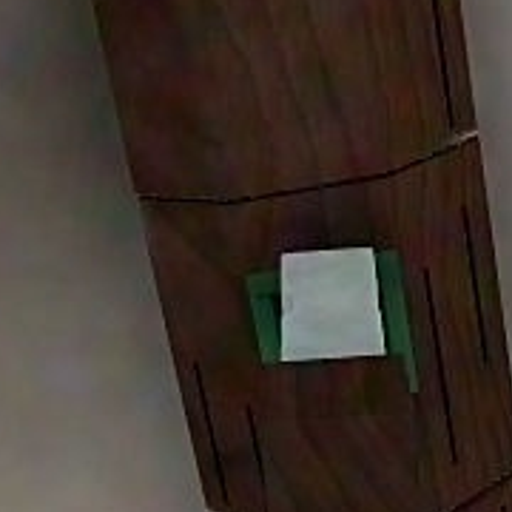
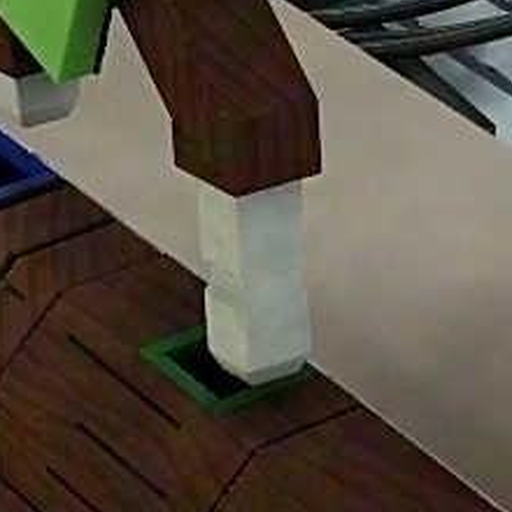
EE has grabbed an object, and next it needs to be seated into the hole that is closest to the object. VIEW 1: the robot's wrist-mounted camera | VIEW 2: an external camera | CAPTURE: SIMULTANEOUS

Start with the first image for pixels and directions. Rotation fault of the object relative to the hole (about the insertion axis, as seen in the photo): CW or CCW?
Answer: CW

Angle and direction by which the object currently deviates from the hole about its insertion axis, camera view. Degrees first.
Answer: 6° clockwise

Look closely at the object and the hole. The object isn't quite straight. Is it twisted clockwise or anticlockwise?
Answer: clockwise

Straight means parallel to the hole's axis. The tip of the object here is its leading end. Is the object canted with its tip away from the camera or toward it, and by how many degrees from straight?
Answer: Tip toward the camera, 13°

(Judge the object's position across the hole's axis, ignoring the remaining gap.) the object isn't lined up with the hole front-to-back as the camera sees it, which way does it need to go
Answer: back, away from the camera

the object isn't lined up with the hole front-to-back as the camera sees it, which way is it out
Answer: forward, toward the camera
